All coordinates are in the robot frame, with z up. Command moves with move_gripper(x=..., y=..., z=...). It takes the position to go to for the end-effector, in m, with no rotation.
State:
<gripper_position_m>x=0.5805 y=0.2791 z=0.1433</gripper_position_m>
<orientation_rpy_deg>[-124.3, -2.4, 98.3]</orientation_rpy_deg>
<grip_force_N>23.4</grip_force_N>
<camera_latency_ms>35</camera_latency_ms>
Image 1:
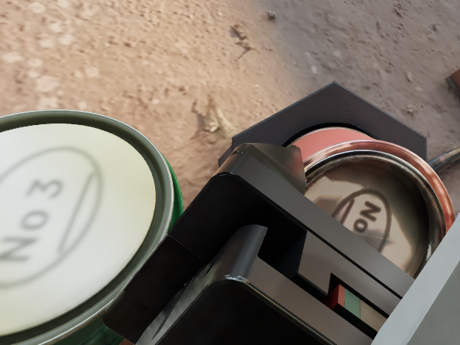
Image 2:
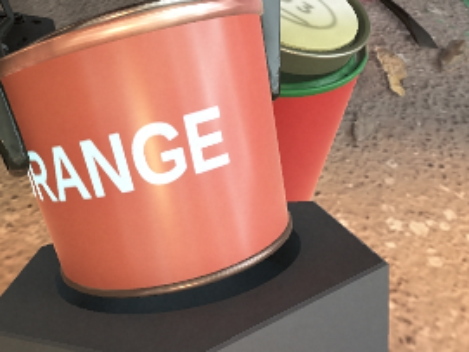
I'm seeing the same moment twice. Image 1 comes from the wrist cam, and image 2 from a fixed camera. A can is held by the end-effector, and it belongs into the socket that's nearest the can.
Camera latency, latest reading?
35 ms
